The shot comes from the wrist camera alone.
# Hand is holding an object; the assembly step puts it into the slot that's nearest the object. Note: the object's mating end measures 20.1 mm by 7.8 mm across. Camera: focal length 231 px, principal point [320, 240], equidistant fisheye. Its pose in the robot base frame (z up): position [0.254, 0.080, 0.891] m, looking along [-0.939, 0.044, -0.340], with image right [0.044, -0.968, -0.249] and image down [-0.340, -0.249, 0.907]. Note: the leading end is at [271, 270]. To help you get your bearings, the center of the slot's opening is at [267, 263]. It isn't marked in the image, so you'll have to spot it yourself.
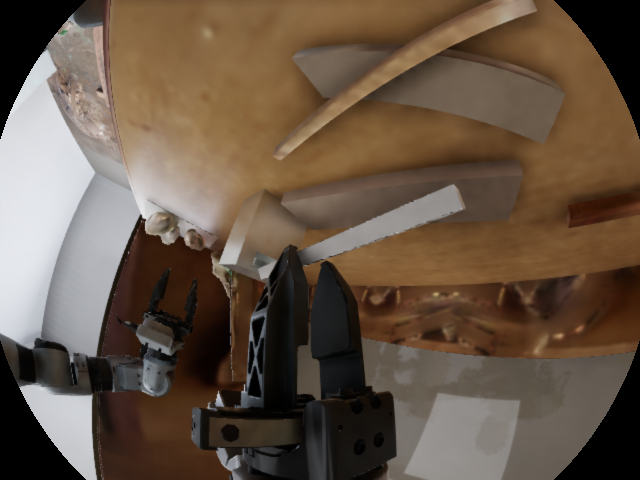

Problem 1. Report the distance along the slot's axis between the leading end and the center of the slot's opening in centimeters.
0.18 cm
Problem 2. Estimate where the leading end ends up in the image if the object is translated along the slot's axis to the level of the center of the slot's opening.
[269, 270]
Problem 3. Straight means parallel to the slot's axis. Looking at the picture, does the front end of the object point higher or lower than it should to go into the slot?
lower
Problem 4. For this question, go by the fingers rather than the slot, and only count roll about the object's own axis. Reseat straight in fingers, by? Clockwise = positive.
+31°
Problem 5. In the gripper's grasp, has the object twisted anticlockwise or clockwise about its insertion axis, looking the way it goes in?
Anticlockwise
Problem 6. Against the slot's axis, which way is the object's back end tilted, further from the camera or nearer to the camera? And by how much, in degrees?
3° nearer
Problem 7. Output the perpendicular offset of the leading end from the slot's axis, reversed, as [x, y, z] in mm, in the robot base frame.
[2.4, 2.6, -4.2]
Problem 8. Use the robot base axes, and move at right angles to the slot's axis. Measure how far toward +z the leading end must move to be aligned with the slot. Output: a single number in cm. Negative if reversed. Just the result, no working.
-0.42
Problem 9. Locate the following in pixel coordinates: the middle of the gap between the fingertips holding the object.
[308, 253]
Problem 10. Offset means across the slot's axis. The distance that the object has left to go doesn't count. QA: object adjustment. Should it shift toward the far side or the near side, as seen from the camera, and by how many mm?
Near side, 2.0 mm
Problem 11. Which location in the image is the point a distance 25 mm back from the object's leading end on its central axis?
[290, 263]
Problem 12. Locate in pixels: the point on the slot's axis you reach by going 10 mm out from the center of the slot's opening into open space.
[275, 263]
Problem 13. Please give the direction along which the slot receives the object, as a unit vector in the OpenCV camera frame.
[-0.68, 0.08, 0.73]
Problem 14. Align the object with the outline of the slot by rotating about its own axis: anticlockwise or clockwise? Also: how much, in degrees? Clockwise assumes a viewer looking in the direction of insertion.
33° clockwise
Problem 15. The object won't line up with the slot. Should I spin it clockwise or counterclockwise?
Spin it 33° clockwise.
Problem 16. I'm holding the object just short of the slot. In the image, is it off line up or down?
down
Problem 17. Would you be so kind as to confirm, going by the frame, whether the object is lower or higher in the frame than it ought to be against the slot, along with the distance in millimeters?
Lower, 5.1 mm
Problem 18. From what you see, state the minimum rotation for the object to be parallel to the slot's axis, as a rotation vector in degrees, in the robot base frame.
[-6, -7, -6]
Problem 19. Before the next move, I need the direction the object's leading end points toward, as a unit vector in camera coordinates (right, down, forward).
[-0.63, 0.28, 0.72]
